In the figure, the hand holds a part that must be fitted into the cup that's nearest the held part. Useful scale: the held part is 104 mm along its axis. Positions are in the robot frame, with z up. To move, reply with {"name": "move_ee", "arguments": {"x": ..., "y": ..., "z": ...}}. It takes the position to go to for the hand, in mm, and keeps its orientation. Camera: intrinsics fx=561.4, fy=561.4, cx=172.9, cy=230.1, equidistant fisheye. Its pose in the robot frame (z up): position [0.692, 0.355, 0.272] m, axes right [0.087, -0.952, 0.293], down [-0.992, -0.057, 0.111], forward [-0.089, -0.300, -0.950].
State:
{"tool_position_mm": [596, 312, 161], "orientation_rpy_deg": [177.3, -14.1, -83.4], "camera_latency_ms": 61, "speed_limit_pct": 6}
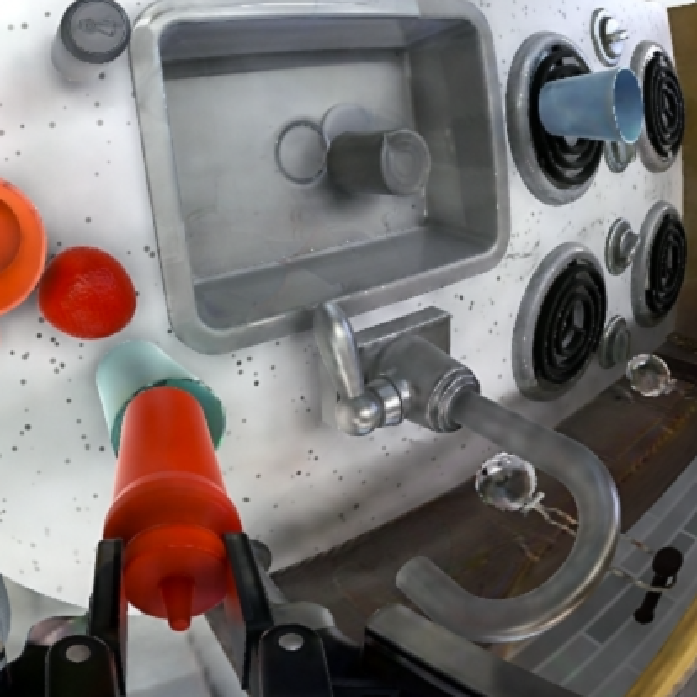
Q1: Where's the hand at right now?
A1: [596, 312, 161]
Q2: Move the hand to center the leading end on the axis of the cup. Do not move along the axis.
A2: {"name": "move_ee", "arguments": {"x": 587, "y": 306, "z": 161}}
